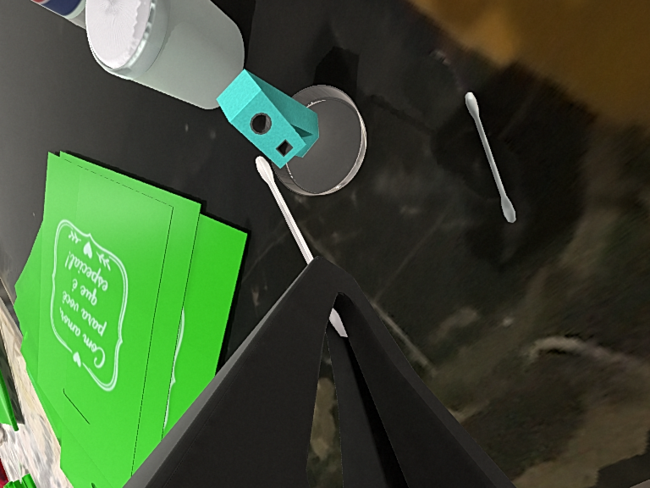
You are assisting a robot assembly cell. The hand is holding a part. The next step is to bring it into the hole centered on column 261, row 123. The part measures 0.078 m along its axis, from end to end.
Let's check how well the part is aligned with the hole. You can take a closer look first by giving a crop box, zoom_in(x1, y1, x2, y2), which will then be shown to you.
zoom_in(180, 90, 300, 210)
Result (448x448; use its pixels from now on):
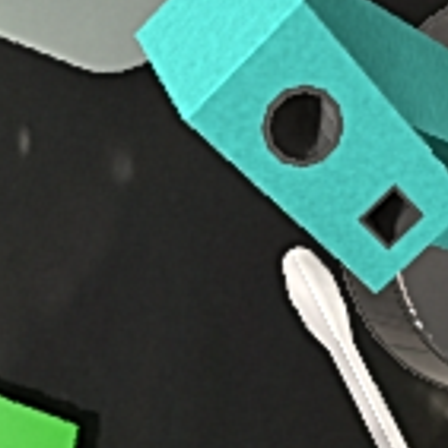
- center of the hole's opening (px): [303, 127]
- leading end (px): [295, 254]
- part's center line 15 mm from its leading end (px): [339, 342]
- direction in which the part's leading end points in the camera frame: [-0.42, -0.76, 0.50]
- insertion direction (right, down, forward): [-0.46, -0.71, 0.53]
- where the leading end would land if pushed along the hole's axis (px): [224, 138]
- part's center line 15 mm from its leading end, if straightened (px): [343, 334]
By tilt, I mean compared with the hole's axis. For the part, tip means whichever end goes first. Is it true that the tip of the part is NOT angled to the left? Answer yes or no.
yes
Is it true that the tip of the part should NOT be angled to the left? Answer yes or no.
no
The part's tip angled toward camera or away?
toward
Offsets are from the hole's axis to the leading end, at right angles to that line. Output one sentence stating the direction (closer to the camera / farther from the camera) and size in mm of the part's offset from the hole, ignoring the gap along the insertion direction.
The part is 4.3 mm closer to the camera.
